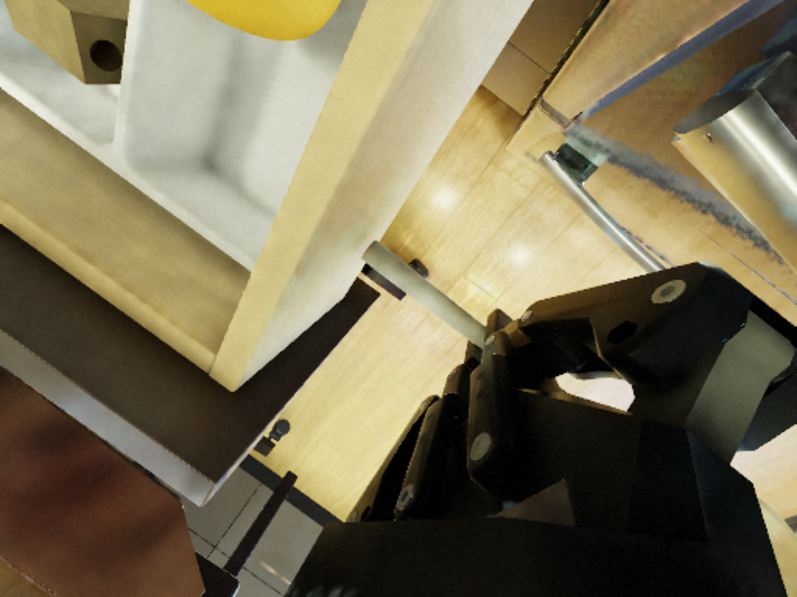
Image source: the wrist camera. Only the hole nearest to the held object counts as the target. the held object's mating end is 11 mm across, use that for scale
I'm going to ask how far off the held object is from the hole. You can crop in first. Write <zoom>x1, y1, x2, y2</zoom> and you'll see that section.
<zoom>0, 0, 470, 470</zoom>
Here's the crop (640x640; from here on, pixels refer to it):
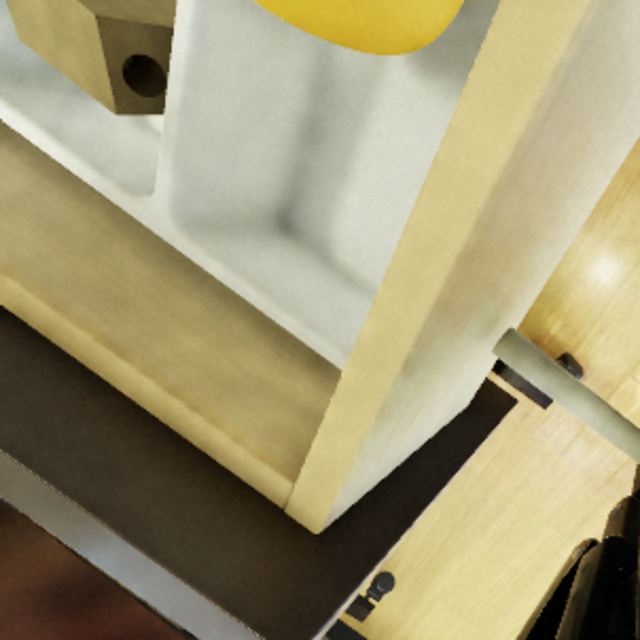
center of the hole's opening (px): [145, 76]
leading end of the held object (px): [500, 338]
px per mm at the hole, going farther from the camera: 4.0
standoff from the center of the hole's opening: 137.6 mm
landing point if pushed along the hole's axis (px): [159, 69]

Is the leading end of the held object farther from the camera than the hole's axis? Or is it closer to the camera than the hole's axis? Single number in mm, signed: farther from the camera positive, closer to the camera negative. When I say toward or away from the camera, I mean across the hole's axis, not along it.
+1.8

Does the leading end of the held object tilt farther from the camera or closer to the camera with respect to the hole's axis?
closer

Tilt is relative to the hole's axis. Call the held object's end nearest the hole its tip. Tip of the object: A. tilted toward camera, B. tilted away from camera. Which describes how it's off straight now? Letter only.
A

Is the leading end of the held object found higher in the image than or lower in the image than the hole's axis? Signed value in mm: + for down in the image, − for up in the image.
-4.5

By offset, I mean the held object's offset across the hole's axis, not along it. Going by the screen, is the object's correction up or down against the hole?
The correction is down on the screen.
